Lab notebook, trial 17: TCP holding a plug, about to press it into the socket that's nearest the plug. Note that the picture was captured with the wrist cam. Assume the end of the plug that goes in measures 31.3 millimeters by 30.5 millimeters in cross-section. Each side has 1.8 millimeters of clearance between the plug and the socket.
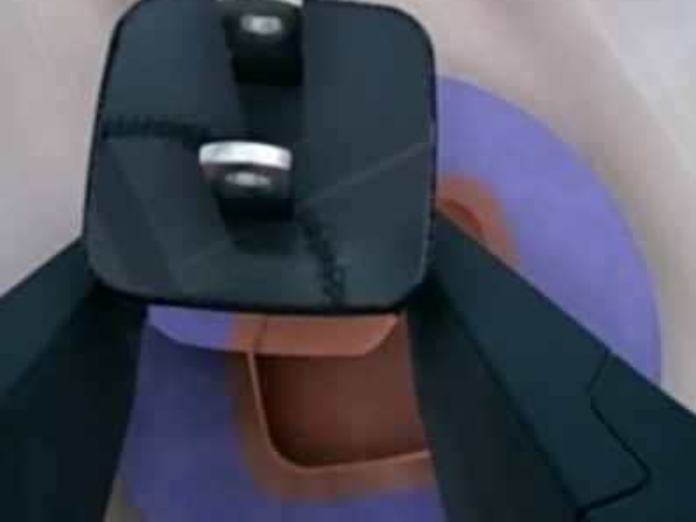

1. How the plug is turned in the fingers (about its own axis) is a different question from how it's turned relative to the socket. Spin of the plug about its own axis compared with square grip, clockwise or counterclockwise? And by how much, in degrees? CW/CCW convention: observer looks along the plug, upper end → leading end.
clockwise, 5.6°
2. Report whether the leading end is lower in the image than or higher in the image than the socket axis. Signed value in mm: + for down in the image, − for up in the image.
-11.6
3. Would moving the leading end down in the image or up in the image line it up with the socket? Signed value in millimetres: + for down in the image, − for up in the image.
+11.6
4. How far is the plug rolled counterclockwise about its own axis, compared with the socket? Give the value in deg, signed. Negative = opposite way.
-13.2
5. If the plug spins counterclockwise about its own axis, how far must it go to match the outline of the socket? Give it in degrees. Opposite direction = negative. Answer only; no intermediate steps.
+13.2
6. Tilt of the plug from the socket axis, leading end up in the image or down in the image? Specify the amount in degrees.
down, 1.4°
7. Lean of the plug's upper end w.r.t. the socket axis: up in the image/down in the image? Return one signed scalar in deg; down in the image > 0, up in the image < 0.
-1.4
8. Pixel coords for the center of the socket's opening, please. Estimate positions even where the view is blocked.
(376, 329)
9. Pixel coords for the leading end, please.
(278, 236)
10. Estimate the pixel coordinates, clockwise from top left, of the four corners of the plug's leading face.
(173, 121), (401, 135), (392, 362), (146, 345)
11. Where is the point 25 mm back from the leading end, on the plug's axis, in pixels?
(270, 183)
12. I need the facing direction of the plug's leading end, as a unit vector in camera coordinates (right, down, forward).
[0.00, 0.29, 0.96]
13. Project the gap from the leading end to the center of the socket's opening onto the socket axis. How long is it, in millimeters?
Unclear when looking along the axis: probably 3 to 16 mm. A side view would settle it.
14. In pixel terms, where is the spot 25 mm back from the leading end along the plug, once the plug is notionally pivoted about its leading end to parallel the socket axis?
(270, 189)
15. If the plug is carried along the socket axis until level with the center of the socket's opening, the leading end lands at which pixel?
(279, 243)
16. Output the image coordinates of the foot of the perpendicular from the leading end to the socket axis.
(379, 326)
